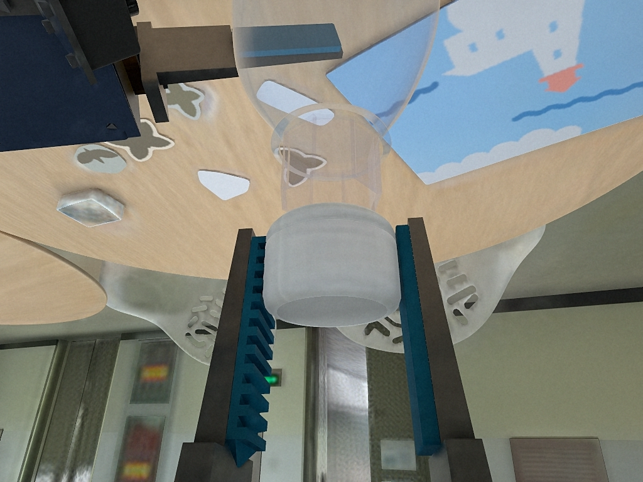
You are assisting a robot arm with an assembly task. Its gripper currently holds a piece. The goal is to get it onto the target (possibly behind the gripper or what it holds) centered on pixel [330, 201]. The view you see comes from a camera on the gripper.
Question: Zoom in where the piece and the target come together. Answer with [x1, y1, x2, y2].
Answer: [190, 110, 450, 370]
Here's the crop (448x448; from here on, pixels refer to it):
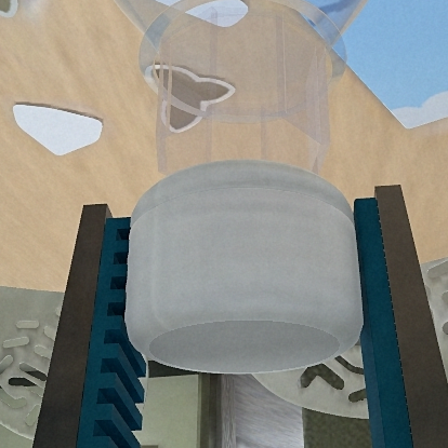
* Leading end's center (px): (241, 208)
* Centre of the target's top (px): (241, 157)
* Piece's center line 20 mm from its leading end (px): (243, 337)
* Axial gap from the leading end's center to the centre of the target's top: 8 mm
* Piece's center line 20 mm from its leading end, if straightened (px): (241, 337)

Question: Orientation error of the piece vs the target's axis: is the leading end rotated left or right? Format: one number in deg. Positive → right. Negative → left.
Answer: -1

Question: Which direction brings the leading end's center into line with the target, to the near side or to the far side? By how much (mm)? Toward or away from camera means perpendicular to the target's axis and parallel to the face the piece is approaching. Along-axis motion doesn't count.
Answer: Near side, 2 mm

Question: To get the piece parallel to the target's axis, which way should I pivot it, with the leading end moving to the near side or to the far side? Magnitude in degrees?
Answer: Near side, 1°
